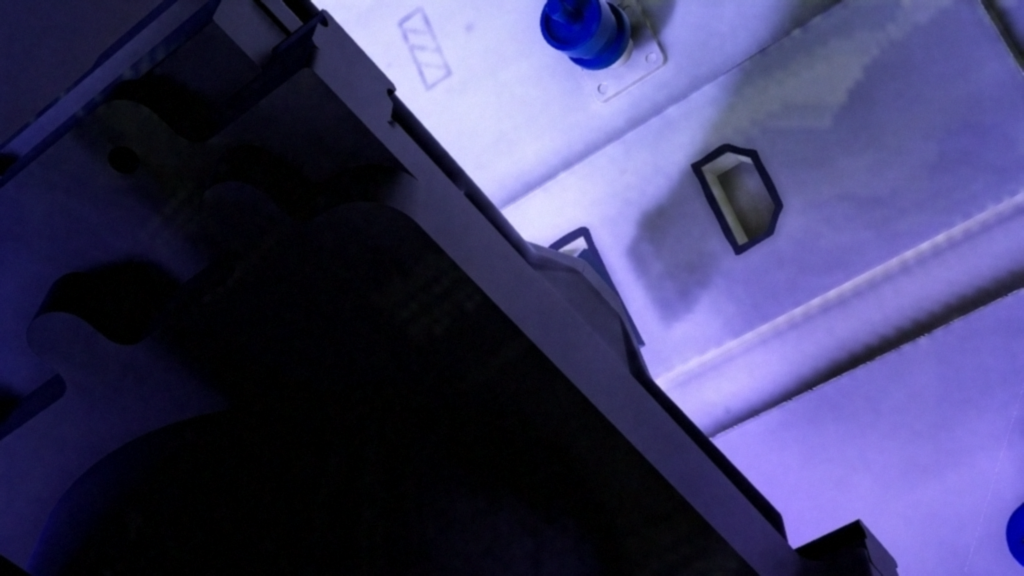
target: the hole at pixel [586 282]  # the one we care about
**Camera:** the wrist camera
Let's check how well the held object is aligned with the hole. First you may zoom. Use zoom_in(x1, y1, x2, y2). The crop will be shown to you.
zoom_in(450, 130, 760, 440)
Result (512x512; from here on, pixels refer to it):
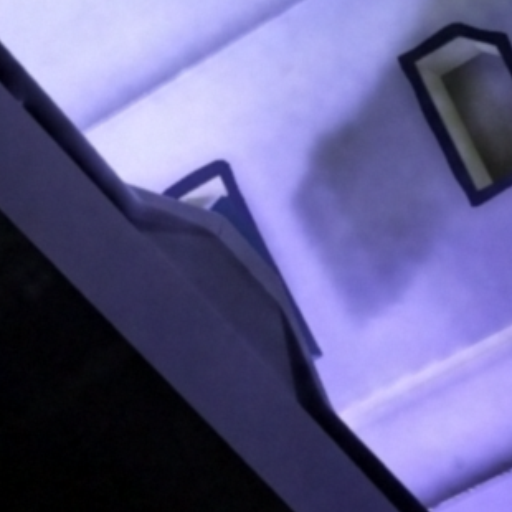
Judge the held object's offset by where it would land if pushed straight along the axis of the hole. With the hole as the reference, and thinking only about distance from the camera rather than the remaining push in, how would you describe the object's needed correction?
Further from the camera
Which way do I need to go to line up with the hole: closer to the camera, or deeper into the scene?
Deeper into the scene.
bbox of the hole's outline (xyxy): [171, 172, 279, 332]
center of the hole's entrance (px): (224, 252)
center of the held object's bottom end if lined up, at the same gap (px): (182, 242)
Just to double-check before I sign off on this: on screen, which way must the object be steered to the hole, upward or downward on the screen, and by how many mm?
Upward, 5.0 mm
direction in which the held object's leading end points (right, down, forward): [0.45, 0.08, 0.89]
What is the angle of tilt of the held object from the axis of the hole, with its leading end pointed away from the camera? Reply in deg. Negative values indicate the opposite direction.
0.7
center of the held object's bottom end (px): (265, 302)
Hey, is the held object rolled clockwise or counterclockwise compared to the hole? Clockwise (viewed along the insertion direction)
counterclockwise
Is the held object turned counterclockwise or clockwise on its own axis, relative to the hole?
counterclockwise
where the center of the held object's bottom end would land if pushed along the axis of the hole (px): (305, 309)
